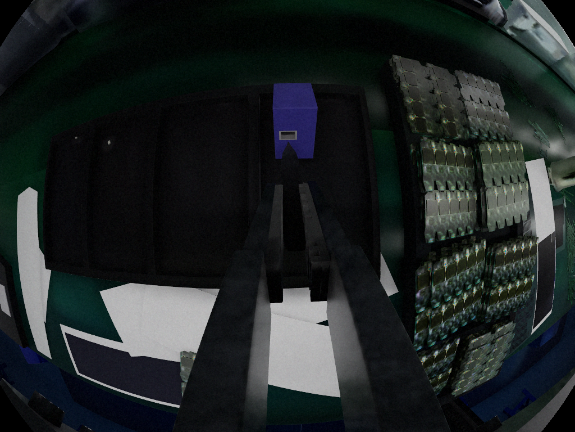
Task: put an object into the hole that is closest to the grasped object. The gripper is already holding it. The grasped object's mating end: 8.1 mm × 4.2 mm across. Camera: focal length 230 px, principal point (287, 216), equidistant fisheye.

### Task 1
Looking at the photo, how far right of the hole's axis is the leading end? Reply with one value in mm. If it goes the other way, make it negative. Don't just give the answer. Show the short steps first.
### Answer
Leading end at (288, 142), hole at (288, 135)
Gap along the axis ≈ 5.7 mm
Pushed straight in, it lands at (288, 138)
Its miss has a component of 0.0 px right
Scale that way ≈ 1.32 px/mm
Offset = 0.0 / 1.32 = 0.0 mm
Answer: 0.0
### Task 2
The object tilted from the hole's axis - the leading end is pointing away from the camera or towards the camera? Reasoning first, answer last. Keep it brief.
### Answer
If it were straight, the object would be seen about 38° from end-on
It's seen about 14° from end-on
Its tail end leans 38 - 14 = 24° towards the camera, so its leading end points away from the camera
Answer: Away
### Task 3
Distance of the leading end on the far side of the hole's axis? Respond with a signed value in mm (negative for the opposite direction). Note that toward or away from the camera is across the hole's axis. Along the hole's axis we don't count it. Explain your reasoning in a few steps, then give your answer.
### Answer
Leading end at (288, 142), hole at (288, 135)
Gap along the axis ≈ 5.7 mm
Pushed straight in, it lands at (288, 138)
Its miss has a component of 2.9 px away from the camera
Scale that way ≈ 1.05 px/mm
Offset = 2.9 / 1.05 = 2.8 mm
Answer: 2.8
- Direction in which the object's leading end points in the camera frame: [0.00, -0.53, 0.85]
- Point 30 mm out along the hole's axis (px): (289, 162)
